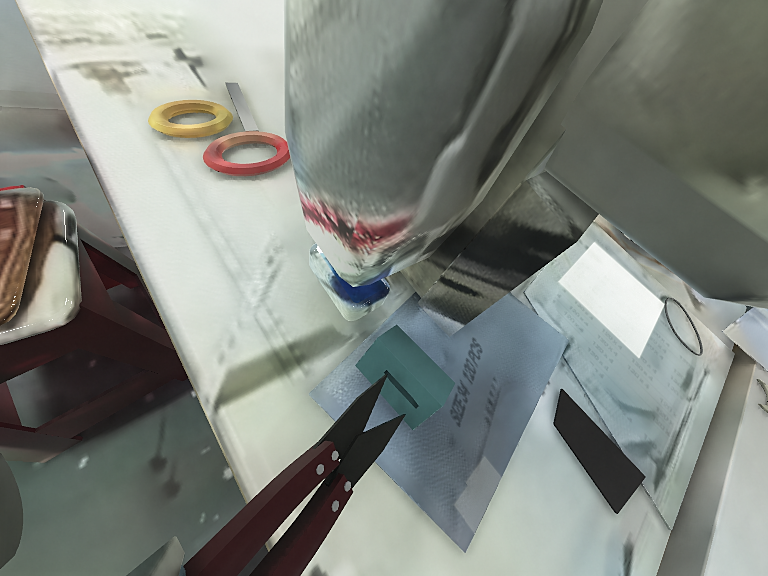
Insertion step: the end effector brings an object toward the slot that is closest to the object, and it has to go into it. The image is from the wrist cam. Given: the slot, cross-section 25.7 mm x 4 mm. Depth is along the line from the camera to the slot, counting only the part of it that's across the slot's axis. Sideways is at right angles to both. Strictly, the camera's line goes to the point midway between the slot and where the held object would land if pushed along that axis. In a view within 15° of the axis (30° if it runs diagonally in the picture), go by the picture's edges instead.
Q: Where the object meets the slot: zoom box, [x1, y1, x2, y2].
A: [230, 316, 490, 576]
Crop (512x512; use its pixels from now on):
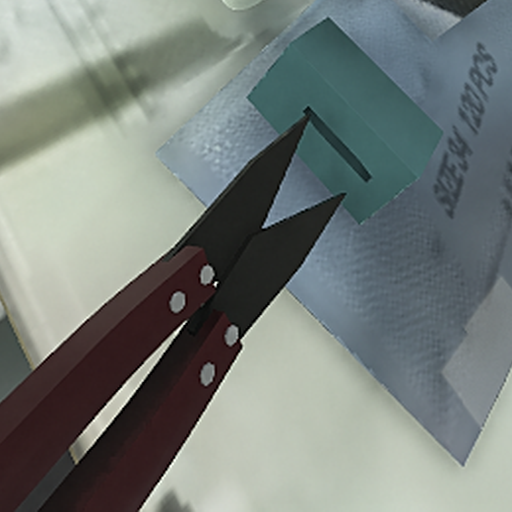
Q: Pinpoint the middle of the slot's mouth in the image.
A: (337, 144)
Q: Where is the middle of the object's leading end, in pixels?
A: (326, 153)
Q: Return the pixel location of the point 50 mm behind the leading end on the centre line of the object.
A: (182, 322)
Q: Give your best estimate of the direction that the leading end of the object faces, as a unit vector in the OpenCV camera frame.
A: [0.54, -0.27, 0.80]
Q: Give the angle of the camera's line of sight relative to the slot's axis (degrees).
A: 41.6°
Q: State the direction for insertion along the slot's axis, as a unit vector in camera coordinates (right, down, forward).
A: [0.50, -0.20, 0.84]
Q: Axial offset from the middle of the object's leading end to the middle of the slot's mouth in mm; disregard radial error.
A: 12.9 mm
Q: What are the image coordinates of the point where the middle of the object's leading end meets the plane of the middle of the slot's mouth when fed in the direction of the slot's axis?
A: (348, 128)
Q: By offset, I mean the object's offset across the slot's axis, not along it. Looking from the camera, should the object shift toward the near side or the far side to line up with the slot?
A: Far side
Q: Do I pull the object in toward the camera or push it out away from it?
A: Push it out away from the camera, 6.9 mm.
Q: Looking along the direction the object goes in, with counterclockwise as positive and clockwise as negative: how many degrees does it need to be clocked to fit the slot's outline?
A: 27.0°
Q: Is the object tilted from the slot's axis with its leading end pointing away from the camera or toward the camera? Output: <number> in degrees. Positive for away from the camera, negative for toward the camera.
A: -5.5
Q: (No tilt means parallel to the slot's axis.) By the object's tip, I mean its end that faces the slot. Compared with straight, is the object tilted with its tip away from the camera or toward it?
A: It's tilted with its tip toward the camera.
